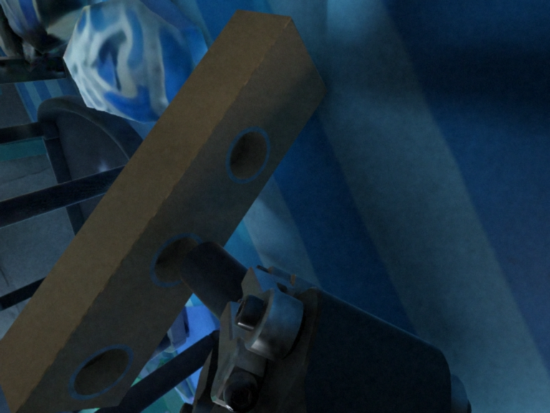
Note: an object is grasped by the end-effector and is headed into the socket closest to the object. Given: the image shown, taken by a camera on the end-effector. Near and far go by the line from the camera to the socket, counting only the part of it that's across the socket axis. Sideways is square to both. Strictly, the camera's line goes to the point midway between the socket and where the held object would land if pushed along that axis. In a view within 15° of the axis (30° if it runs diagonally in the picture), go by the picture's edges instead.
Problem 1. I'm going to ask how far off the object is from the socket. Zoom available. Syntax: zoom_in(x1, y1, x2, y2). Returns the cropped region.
zoom_in(140, 180, 270, 310)
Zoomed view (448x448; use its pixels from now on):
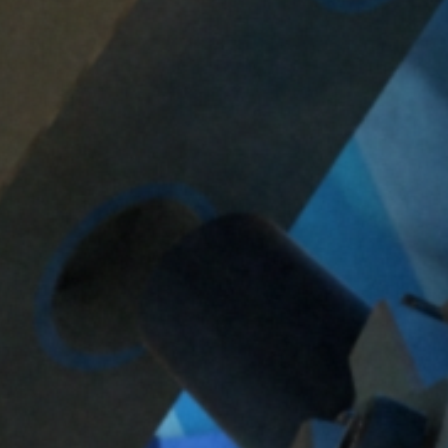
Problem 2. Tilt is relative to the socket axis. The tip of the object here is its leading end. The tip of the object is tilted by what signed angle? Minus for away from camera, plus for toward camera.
-3°
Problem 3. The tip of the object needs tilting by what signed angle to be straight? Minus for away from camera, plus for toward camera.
+3°
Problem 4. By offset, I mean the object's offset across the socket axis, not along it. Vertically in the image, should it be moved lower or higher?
Lower
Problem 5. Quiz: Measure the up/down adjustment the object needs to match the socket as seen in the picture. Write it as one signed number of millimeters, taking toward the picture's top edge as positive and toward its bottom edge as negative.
-7.0 mm
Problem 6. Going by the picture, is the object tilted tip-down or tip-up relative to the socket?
tip-up
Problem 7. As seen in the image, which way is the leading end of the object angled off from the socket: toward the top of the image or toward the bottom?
top
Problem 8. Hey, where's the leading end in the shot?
[215, 289]
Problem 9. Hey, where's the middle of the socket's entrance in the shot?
[133, 277]
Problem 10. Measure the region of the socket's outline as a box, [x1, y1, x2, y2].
[51, 198, 206, 354]
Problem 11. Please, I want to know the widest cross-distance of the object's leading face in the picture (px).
178 px
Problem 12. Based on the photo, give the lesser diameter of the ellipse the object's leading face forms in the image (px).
116 px
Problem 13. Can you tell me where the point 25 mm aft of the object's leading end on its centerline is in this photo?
[310, 379]
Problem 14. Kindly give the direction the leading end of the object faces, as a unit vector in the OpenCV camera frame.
[-0.67, -0.41, 0.62]
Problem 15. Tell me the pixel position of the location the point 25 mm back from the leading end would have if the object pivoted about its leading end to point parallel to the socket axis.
[319, 377]
